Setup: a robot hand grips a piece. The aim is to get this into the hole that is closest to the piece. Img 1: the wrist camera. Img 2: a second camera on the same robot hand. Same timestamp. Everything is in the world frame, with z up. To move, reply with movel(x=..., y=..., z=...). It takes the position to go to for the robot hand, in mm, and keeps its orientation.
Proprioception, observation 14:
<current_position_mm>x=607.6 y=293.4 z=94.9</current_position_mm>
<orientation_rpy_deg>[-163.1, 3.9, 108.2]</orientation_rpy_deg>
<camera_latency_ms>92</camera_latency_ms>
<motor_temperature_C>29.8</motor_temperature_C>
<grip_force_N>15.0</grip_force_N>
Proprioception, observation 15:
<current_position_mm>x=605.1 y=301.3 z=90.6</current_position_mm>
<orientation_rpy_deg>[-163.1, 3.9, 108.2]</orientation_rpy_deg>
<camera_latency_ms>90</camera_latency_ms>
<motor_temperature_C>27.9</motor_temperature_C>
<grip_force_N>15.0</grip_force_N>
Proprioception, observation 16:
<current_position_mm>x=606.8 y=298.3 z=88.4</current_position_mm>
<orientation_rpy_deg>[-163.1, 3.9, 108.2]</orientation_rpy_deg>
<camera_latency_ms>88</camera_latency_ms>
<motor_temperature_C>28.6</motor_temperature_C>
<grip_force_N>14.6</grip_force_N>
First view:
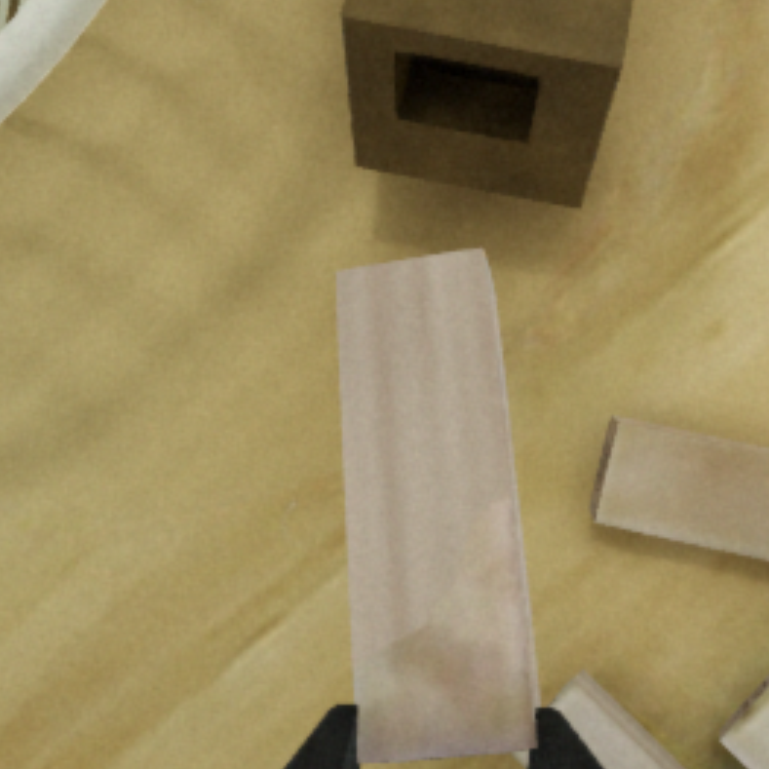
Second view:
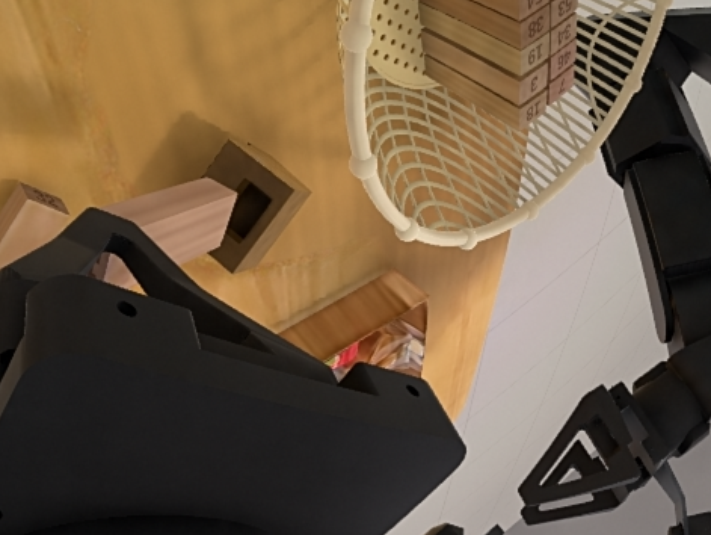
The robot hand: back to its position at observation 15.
movel(x=605.1, y=301.3, z=90.6)
